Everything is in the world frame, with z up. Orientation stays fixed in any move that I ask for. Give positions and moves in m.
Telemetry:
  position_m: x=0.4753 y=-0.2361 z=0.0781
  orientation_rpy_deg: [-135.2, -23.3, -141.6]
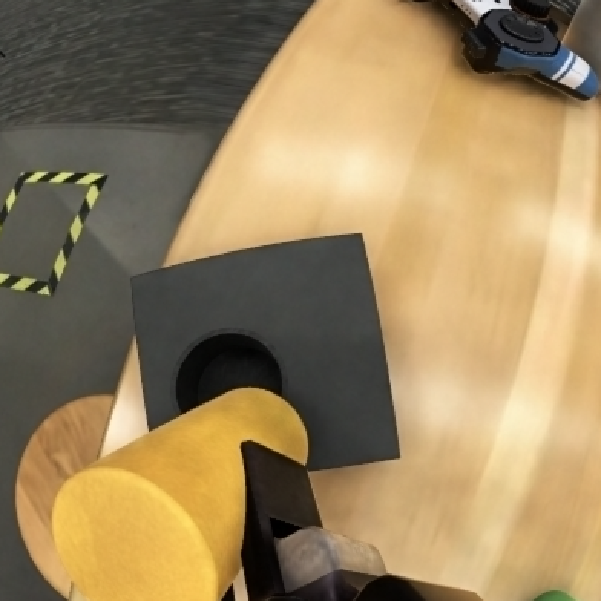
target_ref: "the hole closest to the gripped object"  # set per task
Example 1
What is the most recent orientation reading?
[-135.2, -23.3, -141.6]
